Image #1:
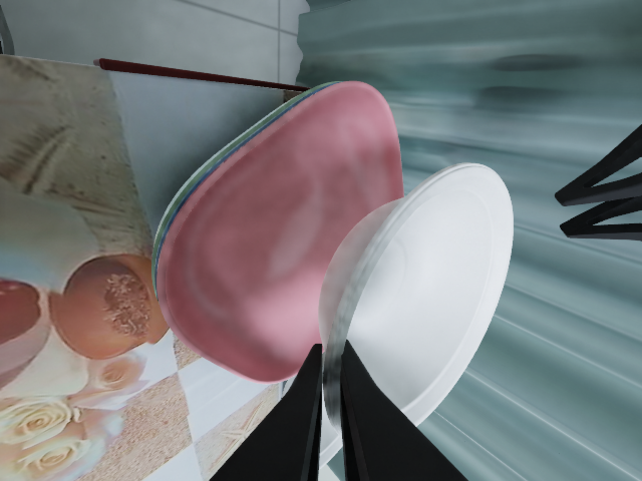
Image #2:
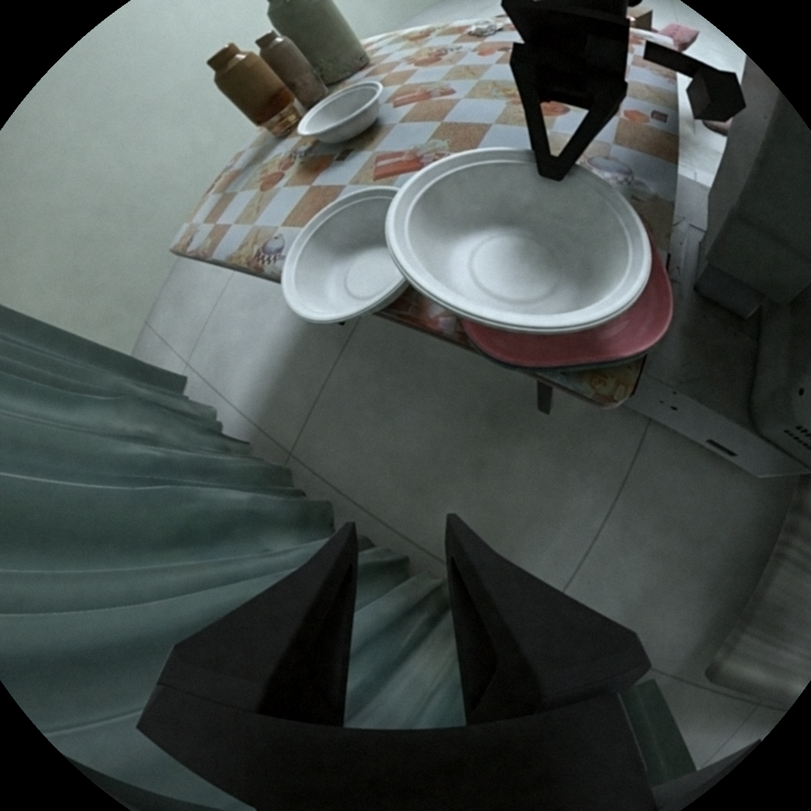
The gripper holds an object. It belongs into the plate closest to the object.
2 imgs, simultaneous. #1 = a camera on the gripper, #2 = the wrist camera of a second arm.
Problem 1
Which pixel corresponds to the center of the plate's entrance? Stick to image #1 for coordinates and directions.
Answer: (328, 253)

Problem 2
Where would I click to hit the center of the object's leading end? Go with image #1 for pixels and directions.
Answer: (374, 279)

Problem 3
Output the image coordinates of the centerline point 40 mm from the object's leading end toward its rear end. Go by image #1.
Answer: (437, 311)

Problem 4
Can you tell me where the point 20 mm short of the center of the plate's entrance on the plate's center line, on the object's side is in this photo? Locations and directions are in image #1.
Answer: (358, 270)

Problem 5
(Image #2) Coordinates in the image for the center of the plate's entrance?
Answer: (559, 258)

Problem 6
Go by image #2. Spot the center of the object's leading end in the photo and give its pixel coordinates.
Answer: (516, 266)

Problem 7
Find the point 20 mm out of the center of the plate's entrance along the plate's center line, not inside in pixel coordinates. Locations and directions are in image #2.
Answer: (559, 239)

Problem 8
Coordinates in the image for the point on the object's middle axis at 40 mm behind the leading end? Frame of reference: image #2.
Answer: (522, 216)

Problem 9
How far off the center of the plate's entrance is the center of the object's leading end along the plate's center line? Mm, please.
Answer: 15.5 mm

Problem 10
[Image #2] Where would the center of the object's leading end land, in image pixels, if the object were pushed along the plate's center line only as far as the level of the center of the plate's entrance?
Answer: (518, 279)

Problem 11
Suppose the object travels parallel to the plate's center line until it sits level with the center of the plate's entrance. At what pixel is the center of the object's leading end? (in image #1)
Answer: (353, 268)

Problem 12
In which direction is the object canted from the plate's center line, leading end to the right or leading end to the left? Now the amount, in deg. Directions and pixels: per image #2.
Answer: left, 11°

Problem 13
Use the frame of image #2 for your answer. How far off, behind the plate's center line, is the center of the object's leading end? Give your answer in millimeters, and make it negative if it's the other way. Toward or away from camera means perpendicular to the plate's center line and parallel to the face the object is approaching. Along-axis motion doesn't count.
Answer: -16.1

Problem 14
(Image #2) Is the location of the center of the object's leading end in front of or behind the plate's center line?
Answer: in front

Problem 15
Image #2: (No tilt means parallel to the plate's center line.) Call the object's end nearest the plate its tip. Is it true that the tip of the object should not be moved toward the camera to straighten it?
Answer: Yes

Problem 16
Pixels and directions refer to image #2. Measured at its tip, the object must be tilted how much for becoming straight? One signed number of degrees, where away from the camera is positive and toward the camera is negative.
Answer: +5°
